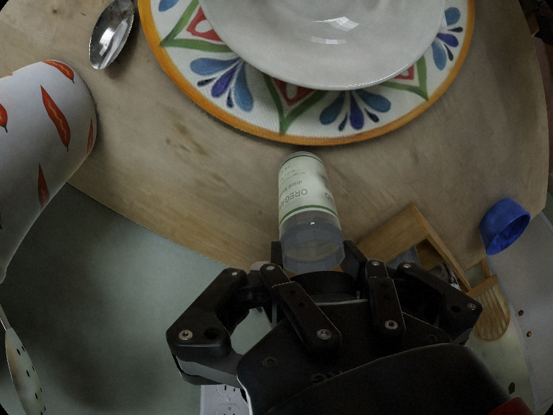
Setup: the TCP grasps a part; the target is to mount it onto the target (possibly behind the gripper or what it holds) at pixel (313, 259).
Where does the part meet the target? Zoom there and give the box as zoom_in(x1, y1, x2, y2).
zoom_in(250, 210, 390, 350)
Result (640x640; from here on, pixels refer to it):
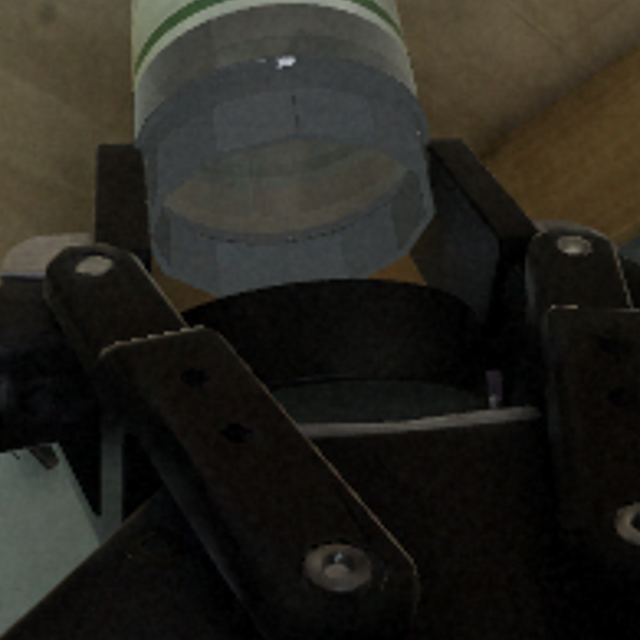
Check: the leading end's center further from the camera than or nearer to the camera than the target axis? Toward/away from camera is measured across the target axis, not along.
further
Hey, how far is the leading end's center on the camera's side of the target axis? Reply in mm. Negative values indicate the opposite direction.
-6.0
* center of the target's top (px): [291, 226]
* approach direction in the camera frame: [-0.01, -0.68, 0.73]
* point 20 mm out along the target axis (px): [306, 343]
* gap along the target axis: 18.4 mm
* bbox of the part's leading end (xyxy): [131, 277, 478, 409]
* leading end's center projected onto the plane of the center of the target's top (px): [292, 248]
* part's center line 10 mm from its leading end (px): [313, 417]
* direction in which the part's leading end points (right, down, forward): [-0.02, -0.75, 0.66]
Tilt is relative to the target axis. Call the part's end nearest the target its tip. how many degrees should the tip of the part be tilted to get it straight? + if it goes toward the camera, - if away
-5°
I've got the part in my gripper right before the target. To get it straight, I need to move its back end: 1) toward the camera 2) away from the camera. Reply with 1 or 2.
1
